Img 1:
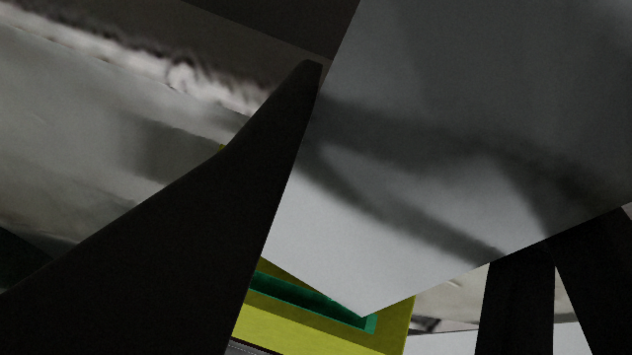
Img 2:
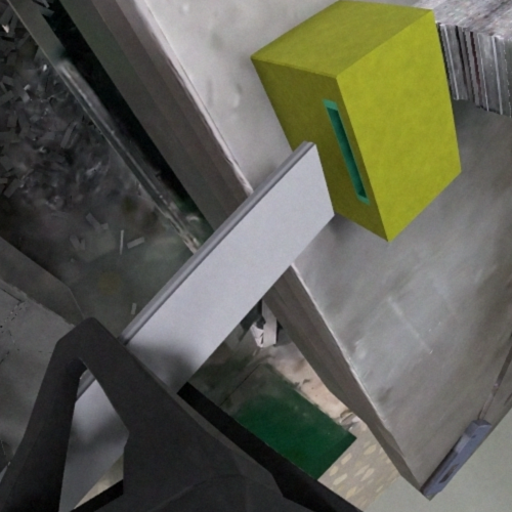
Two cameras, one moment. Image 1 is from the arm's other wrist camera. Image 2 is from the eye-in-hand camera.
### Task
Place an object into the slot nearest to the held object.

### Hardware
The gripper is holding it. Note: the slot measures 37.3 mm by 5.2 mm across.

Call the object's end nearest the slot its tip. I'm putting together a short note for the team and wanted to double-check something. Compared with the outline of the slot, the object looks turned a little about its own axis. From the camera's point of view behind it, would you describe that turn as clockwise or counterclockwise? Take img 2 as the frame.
Clockwise
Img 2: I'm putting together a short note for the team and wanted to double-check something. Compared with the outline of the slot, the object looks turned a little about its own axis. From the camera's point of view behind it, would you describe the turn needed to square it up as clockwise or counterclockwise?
Counterclockwise
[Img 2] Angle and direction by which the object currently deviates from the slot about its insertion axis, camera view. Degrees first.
12° clockwise
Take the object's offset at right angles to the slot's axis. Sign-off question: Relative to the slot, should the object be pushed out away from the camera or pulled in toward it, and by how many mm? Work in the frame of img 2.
In toward the camera, 4.3 mm
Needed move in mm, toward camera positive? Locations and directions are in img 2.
4.3 mm
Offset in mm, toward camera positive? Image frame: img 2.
-4.3 mm
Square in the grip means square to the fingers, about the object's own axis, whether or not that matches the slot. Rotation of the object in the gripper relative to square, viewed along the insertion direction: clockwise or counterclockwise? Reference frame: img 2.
Clockwise
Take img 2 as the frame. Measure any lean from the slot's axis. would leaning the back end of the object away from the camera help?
yes
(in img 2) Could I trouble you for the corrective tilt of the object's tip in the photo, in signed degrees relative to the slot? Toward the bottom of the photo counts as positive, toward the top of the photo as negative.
+6°
